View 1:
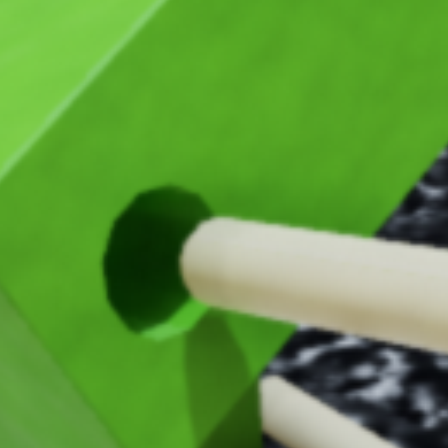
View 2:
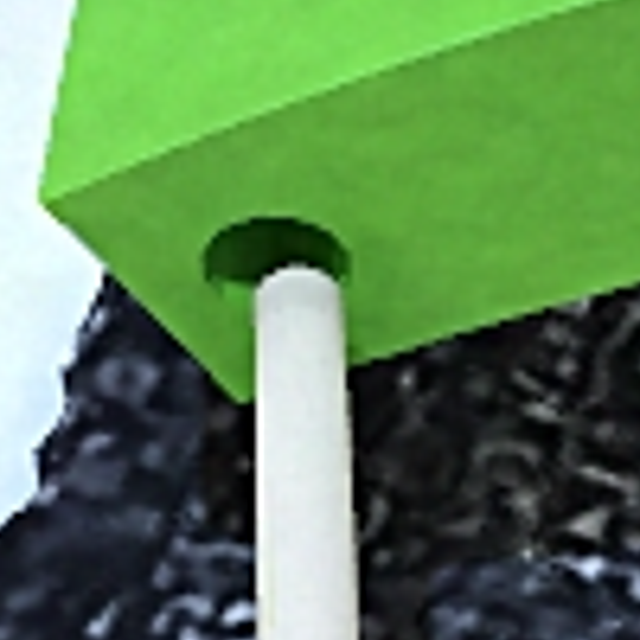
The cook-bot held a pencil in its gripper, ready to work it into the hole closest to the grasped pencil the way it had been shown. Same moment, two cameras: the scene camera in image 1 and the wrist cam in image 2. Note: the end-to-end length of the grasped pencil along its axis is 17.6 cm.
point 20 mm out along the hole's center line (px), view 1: (325, 290)
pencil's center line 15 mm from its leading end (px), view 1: (334, 282)
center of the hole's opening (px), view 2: (276, 266)
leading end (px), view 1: (202, 259)
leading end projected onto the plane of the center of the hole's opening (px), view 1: (183, 256)
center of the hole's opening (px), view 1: (164, 262)
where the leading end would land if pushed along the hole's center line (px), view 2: (299, 266)
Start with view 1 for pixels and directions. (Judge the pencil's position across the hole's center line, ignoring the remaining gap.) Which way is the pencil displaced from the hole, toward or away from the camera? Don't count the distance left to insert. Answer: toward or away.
away
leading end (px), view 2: (297, 286)
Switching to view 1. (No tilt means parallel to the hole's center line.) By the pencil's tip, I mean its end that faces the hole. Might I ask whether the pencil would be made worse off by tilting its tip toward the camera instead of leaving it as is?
Yes
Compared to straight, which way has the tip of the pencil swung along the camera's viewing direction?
Toward the camera
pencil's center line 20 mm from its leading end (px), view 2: (302, 450)
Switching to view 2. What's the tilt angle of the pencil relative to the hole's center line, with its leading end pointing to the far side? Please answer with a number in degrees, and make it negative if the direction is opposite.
-2
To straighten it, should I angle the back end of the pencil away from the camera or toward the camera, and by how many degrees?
Toward the camera, 2 degrees
